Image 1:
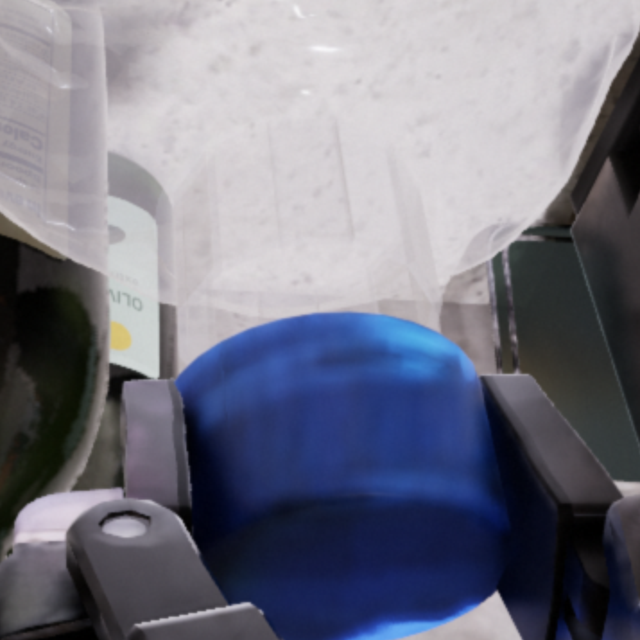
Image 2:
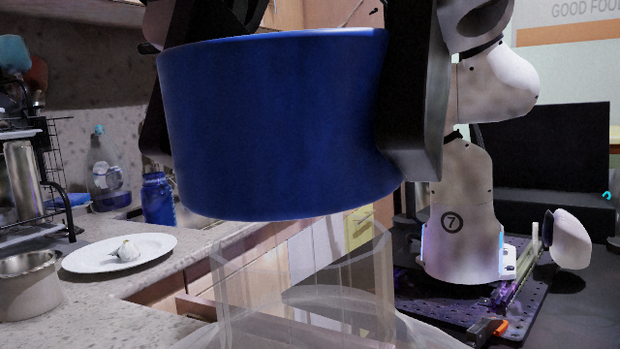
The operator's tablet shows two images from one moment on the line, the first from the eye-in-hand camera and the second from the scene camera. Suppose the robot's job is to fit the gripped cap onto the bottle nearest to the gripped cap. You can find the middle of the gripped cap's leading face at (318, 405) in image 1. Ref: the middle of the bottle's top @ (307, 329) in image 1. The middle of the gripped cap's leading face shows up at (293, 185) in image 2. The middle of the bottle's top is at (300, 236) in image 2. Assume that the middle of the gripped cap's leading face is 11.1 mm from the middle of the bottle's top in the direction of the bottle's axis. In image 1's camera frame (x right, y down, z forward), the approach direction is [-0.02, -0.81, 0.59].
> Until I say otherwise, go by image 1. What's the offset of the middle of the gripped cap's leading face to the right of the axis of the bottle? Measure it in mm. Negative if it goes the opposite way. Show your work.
Leading end at (318, 405), bottle at (307, 329)
Gap along the axis ≈ 11.1 mm
Pushed straight on, it lands at (310, 341)
Its miss has a component of 1.8 px to the right
Scale that way ≈ 7.34 px/mm
Offset = 1.8 / 7.34 = 0.2 mm
Answer: +0.2
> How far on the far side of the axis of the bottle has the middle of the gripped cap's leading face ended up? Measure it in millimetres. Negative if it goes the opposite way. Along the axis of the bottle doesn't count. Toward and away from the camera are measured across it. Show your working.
Image 1: leading end at (318, 405), bottle at (307, 329)
Image 2: leading end at (293, 185), bottle at (300, 236)
Let g be the gap along the axis, d the offset away from image 1's camera, and s the offset to the right in image 1
s ≈ 0.2 mm
In image 1 it looks 10.1 mm out along the axis: 0.76 g + 0.65 d = 10.1
In image 2 it looks 9.8 mm out along the axis: 0.95 g - 0.31 d - 0.09 s = 9.8
Solving: g = 11.2 mm, d = 2.5 mm
Answer: +2.5
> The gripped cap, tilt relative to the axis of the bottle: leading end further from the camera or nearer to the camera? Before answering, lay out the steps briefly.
If it were straight, the gripped cap would be seen about 53° from end-on
It's seen about 56° from end-on
Its rear end leans 56 - 53 = 3° further from the camera, so its leading end points nearer to the camera
Answer: Nearer
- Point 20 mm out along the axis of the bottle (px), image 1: (321, 449)
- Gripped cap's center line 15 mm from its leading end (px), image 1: (330, 503)
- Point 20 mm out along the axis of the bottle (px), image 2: (291, 138)
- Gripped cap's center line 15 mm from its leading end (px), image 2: (284, 107)
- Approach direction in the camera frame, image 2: [0.08, 0.98, 0.18]
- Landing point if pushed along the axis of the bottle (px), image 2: (298, 240)
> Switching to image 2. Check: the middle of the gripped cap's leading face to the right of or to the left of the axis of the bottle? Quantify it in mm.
Left, 0.5 mm
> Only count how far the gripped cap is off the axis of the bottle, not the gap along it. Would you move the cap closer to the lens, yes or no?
No
